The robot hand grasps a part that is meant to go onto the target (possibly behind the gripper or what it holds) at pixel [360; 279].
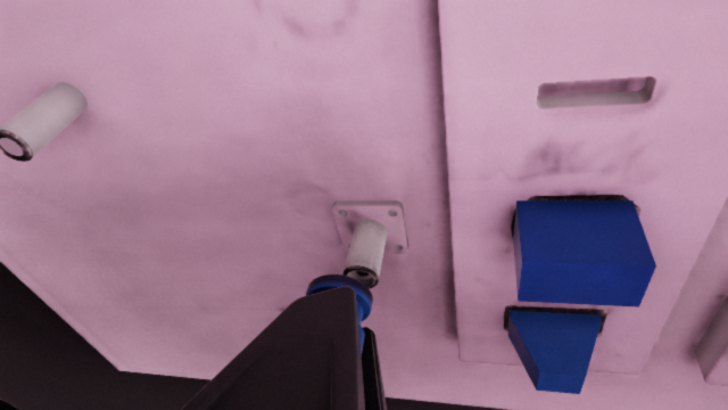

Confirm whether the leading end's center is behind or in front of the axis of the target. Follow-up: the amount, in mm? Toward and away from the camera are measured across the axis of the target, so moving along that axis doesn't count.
In front, 2.0 mm

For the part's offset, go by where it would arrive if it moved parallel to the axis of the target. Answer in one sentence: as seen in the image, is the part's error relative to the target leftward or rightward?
Its error is leftward.

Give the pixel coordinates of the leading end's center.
(340, 293)

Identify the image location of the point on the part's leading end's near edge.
(344, 273)

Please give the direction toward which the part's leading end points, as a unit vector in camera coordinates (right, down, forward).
[0.14, -0.68, 0.72]

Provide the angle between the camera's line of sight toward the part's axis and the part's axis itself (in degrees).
55.2°

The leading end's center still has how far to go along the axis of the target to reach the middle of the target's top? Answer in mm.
6.4 mm

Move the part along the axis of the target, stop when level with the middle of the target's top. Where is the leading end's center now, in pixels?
(346, 270)
